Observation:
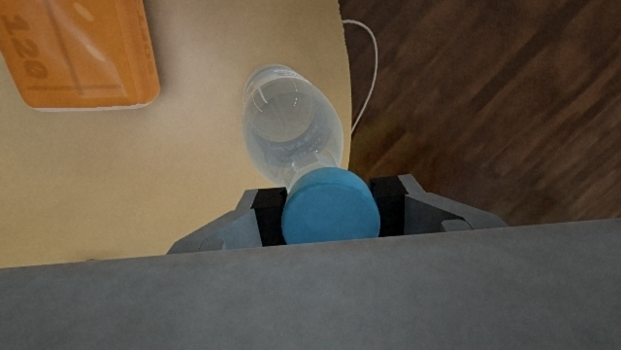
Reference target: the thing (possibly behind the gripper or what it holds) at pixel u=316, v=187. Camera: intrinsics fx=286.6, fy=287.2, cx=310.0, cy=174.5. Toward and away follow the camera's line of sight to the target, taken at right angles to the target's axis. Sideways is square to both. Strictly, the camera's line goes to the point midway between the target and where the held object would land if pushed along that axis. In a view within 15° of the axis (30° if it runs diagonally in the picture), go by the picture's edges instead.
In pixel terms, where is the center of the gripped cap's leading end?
(329, 207)

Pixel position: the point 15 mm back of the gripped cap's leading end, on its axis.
(330, 227)

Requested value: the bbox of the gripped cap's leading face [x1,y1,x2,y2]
[286, 165, 372, 245]

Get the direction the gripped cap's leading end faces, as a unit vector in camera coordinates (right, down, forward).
[0.04, -0.31, 0.95]

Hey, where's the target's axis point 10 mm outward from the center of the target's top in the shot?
(322, 199)

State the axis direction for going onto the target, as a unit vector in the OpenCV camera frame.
[-0.20, -0.43, 0.88]

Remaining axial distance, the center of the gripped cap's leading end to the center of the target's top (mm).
23.7 mm

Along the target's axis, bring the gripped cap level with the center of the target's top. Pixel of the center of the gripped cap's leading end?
(315, 178)

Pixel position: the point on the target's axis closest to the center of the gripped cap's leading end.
(331, 218)

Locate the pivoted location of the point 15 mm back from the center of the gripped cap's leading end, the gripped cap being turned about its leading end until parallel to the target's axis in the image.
(341, 232)

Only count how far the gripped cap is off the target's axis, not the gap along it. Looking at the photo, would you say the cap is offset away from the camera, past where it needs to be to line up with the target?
No

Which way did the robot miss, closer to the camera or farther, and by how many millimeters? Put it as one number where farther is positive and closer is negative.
-4.7 mm

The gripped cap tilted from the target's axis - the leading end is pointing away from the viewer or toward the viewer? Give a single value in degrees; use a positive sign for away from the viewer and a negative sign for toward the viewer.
+13

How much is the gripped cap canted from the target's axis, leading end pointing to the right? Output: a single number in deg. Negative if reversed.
+9

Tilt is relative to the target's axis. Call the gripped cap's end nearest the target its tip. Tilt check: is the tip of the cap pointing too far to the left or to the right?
right
